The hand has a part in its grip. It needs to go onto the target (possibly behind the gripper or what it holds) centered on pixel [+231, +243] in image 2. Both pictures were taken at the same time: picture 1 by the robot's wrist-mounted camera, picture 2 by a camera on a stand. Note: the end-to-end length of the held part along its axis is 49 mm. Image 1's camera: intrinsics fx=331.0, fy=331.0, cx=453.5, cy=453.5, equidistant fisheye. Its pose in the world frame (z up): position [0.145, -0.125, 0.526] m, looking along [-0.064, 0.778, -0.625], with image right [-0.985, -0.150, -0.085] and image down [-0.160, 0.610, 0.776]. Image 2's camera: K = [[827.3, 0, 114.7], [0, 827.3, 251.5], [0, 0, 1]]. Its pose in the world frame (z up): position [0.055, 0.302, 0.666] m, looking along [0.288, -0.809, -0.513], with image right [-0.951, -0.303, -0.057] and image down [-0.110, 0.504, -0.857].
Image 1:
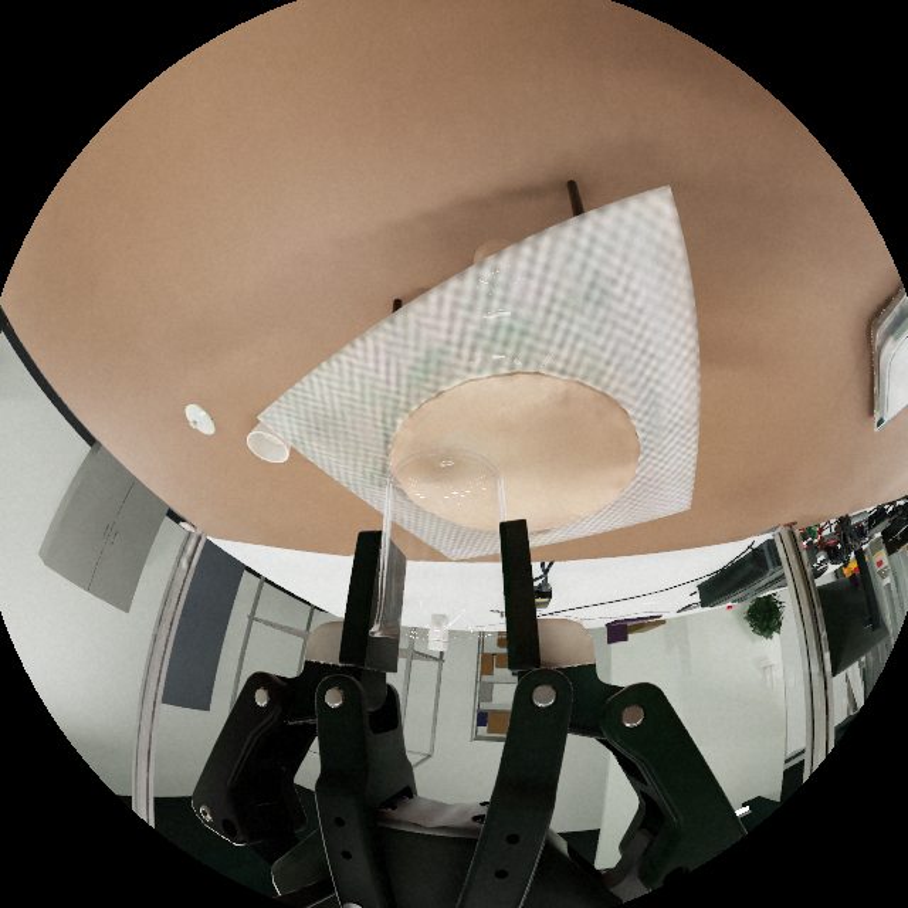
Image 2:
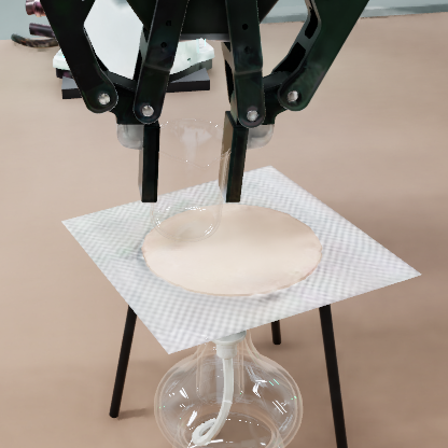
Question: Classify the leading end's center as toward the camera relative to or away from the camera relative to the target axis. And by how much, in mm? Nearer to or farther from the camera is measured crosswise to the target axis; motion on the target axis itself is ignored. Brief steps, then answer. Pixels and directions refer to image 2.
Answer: Image 2: leading end at [184, 226], target at [231, 243]
Image 1: leading end at [445, 470], target at [515, 479]
Let g be the gap along the axis, d the offset away from image 2's camera, and s the offset to the right in image 2
s ≈ -22.4 mm
In image 2 it looks 8.2 mm out along the axis: 0.86 g + 0.51 d + 0.02 s = 8.2
In image 1 it looks -3.4 mm out along the axis: 0.82 g - 0.57 d + 0.06 s = -3.4
Solving: g = 4.3 mm, d = 9.8 mm
Answer: Away, 9.8 mm
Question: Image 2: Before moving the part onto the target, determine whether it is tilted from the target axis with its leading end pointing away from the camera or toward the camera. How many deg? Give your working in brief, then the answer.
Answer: If it were straight, the part would be seen about 61° from end-on
It's seen about 54° from end-on
Its rear end leans 61 - 54 = 7° toward the camera, so its leading end points away from the camera
Answer: Away, 7 degrees
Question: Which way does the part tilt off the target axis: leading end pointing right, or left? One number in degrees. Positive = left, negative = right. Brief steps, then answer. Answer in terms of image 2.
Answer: Leading end at [184, 226]
30 mm back along its center line: [189, 174]
If it were straight, that would be at [183, 170]
The difference has a component of 5.7 px right
At about 2.14 px/mm, that's 5.7 / 2.14 = 2.7 mm
Its rear end leans asin(2.7 / 30) = 5° that way, so its leading end points left
Answer: 5
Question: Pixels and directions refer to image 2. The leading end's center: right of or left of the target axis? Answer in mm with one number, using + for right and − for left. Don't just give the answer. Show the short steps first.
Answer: Leading end at [184, 226], target at [231, 243]
Gap along the axis ≈ 4.2 mm
Pushed straight on, it lands at [184, 233]
Its miss has a component of 46.4 px left
Scale that way ≈ 2.07 px/mm
Offset = 46.4 / 2.07 = 22.4 mm
Answer: -22.4
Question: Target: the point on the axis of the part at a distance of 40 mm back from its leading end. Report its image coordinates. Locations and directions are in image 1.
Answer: [445, 604]
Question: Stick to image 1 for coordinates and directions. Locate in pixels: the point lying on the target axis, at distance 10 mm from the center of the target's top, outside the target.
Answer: [516, 505]
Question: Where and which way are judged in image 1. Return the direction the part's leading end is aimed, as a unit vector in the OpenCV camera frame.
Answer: [-0.01, -0.84, 0.54]
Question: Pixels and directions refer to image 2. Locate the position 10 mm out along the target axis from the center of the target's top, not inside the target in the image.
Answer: [231, 225]
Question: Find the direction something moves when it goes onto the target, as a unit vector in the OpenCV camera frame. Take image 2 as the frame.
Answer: [0.06, 0.86, 0.51]
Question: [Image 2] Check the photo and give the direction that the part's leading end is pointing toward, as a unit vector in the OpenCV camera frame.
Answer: [-0.02, 0.79, 0.62]
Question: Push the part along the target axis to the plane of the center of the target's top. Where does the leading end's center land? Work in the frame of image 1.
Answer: [446, 459]
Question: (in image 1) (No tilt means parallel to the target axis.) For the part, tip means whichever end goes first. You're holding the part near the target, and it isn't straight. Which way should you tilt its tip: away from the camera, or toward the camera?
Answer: away
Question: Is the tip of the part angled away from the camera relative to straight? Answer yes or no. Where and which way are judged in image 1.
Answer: no
